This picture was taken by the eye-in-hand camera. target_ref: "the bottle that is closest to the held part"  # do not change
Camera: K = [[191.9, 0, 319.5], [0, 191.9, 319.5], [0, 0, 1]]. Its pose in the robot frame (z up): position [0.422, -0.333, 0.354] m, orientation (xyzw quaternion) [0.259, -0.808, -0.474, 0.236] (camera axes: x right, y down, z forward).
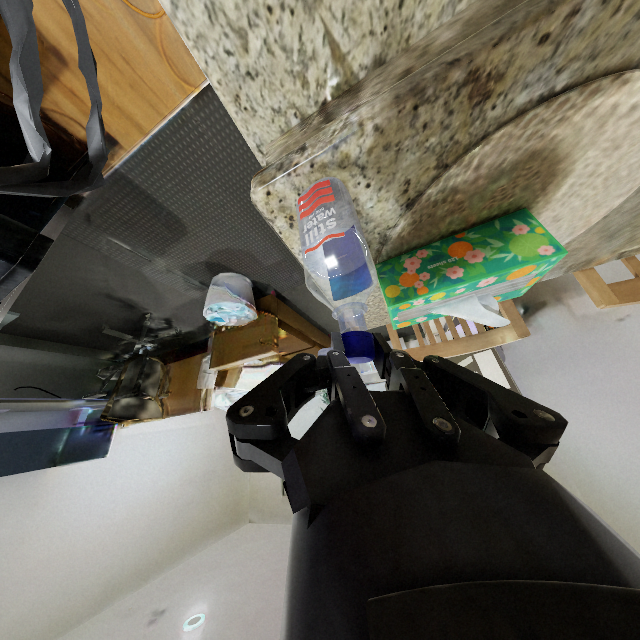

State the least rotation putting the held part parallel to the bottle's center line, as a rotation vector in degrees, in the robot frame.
[7, -6, 0]
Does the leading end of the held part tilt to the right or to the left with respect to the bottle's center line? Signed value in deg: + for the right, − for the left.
9
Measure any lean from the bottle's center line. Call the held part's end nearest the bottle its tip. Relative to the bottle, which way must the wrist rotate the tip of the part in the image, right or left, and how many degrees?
Left, 9 degrees
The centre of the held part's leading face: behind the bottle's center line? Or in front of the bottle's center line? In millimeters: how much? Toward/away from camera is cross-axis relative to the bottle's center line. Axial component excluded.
Unclear from this view: probably between 1.0 mm behind and 11.0 mm behind. I'd look again from closer, or from another side.
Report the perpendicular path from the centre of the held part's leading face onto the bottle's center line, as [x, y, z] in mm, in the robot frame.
[2.1, -1.3, 0.0]
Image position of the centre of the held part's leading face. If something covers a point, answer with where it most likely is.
x=355, y=336
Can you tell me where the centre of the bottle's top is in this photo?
x=354, y=331
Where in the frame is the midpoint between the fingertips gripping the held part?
x=354, y=343
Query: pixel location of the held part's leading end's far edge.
x=356, y=342
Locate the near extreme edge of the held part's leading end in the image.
x=354, y=330
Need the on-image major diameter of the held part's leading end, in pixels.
34 px
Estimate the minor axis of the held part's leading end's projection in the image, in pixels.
12 px
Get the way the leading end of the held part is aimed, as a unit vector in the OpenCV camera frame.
[0.02, -0.90, 0.43]
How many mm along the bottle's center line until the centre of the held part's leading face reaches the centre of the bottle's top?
4.5 mm
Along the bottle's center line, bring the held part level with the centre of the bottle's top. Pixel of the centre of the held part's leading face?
x=354, y=332
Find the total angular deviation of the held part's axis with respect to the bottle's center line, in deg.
9 degrees
